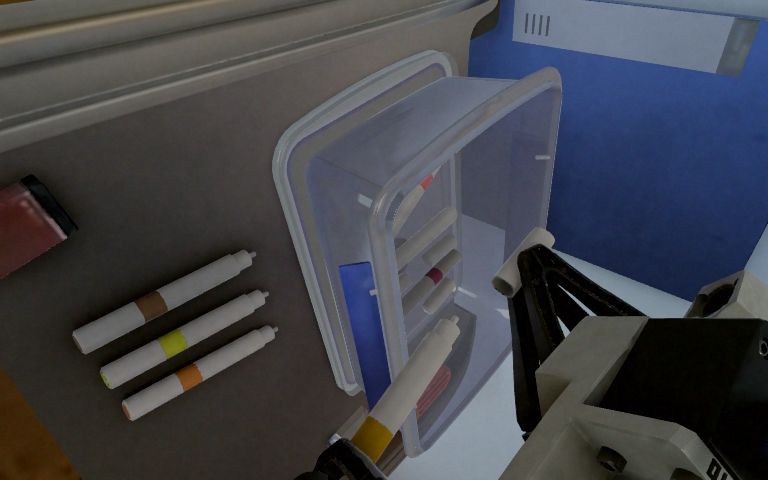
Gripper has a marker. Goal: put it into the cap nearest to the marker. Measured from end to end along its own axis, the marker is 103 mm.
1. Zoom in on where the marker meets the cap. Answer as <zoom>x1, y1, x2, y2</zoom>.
<zoom>400, 230, 560, 390</zoom>
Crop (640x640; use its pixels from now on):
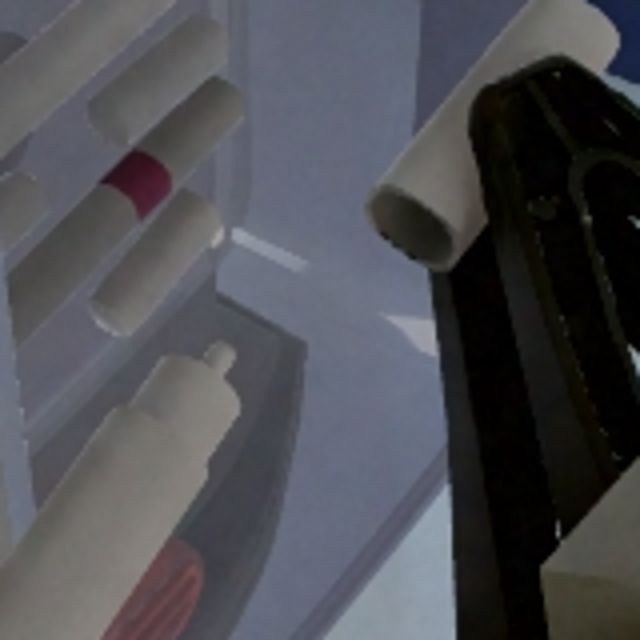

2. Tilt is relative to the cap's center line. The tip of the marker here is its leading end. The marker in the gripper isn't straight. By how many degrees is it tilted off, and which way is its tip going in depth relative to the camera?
5°, tip away from the camera

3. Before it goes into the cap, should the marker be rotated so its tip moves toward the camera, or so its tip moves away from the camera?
It should be rotated so its tip moves toward the camera.

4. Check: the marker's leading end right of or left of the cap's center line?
Left

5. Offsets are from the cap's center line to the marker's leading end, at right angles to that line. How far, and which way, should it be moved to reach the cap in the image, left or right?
8 mm right

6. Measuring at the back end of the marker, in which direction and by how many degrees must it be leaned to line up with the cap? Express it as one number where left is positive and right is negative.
+4°

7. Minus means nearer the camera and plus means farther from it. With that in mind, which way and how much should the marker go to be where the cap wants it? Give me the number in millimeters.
-3 mm
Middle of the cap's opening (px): (412,228)
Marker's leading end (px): (228,345)
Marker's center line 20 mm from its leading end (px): (135,479)
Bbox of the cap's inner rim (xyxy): [371, 192, 454, 263]
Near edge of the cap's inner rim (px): (428,209)
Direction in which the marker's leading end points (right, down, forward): [0.58, -0.65, 0.50]
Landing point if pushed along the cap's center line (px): (352,195)
